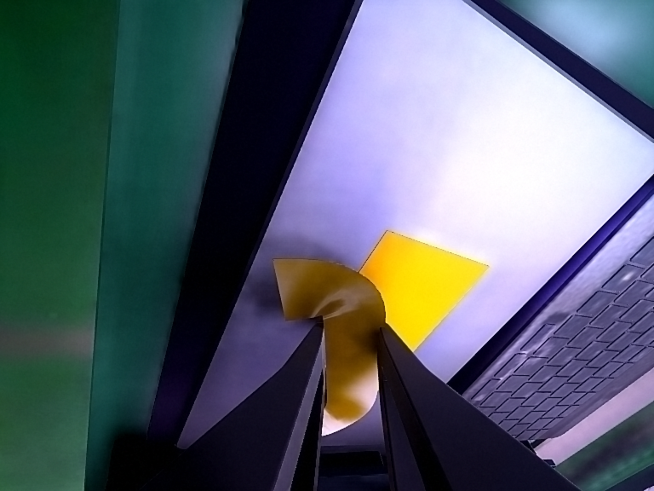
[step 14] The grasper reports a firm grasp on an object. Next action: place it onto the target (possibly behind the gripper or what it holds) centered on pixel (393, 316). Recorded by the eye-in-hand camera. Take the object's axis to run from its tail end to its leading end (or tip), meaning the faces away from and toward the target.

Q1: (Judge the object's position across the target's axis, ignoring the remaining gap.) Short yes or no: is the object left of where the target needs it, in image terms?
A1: Yes
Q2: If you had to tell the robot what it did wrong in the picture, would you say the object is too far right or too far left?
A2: I'd say it's too far left.
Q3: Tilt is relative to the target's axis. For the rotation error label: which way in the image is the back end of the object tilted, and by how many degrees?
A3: Left, 6°
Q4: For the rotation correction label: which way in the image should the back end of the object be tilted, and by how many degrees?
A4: Right, 6°
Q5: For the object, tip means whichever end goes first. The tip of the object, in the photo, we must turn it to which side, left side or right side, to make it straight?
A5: left
